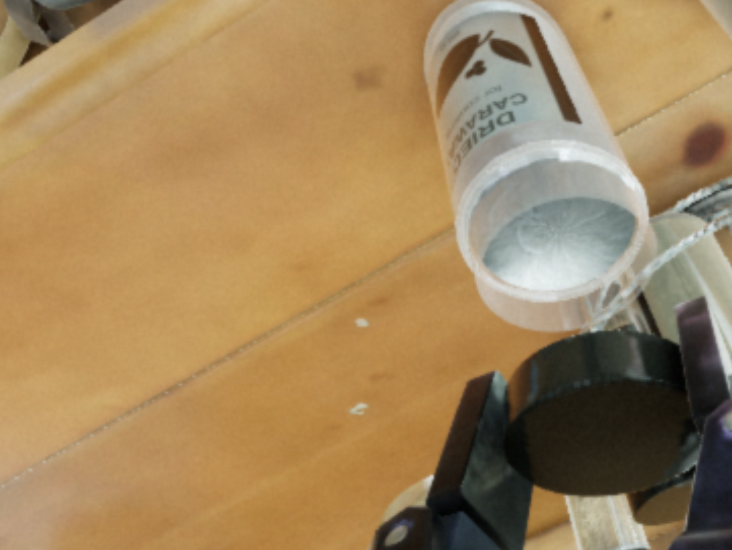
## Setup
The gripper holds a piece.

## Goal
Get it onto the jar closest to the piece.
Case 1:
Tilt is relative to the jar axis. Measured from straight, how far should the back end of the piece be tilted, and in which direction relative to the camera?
6°, away from the camera
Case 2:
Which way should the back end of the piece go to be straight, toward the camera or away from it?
Away from the camera, by 6°.
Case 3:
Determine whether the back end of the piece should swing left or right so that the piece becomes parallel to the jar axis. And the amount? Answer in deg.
right, 9°
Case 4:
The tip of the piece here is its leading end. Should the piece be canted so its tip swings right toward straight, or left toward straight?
Left
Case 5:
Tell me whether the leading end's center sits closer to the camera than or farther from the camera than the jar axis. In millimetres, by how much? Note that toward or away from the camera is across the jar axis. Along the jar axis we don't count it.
farther, 16.7 mm
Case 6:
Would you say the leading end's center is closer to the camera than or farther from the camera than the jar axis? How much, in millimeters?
farther, 16.7 mm
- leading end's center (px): (607, 399)
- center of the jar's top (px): (571, 270)
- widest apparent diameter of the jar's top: 186 px
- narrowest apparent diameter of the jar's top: 136 px
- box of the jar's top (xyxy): [475, 191, 657, 331]
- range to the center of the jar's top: 12.5 cm
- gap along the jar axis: 24.2 mm
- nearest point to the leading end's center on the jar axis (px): (600, 355)
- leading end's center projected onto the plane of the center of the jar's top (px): (581, 319)
